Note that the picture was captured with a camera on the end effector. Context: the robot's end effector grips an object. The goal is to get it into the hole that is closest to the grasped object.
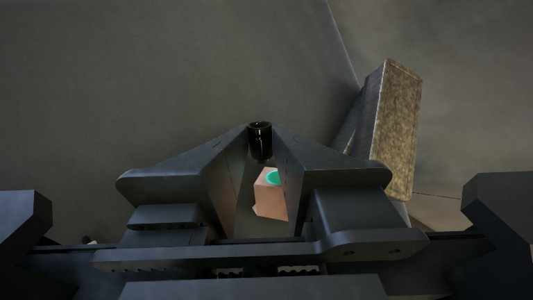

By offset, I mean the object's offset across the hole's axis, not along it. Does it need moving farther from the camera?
Yes.
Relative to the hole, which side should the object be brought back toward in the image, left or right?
Right
